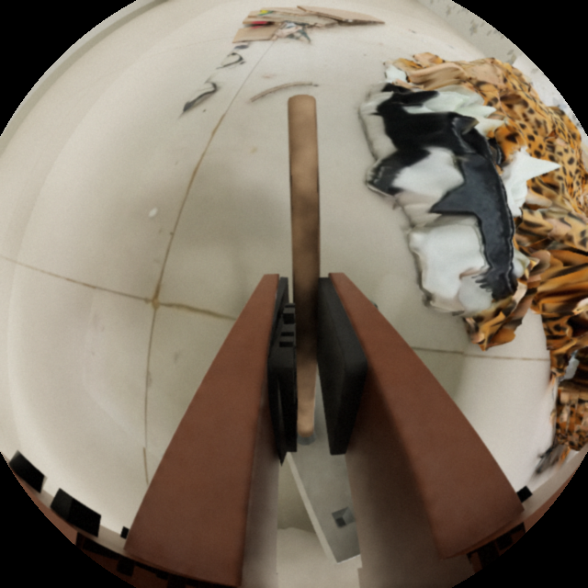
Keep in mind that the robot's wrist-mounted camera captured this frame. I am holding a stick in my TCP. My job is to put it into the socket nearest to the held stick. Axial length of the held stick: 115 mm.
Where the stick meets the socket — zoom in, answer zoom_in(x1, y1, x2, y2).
zoom_in(240, 350, 340, 450)
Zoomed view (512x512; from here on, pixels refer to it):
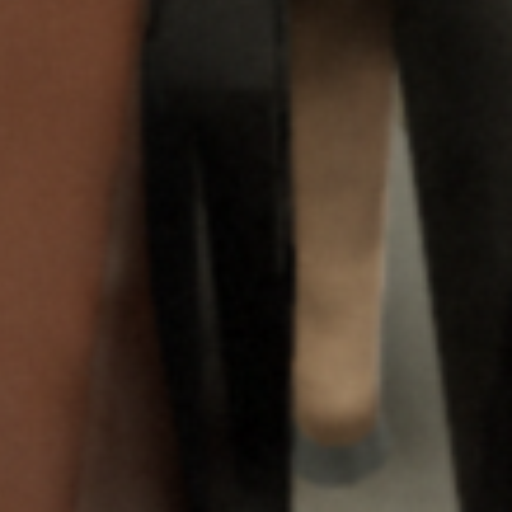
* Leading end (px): (336, 411)
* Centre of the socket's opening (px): (336, 442)
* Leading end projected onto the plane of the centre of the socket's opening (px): (336, 417)
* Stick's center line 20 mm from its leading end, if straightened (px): (333, 261)
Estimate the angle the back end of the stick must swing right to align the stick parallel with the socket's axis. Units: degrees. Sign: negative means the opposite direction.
-1
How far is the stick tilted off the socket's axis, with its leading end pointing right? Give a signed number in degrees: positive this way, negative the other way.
-1
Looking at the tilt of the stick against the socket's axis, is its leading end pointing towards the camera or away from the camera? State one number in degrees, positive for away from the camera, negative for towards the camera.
-1
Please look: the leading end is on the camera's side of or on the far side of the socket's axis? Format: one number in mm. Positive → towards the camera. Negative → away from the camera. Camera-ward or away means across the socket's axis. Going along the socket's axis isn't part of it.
-2.6
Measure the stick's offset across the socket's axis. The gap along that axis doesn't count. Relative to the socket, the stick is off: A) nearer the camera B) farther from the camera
B
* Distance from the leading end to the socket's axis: 2.6 mm
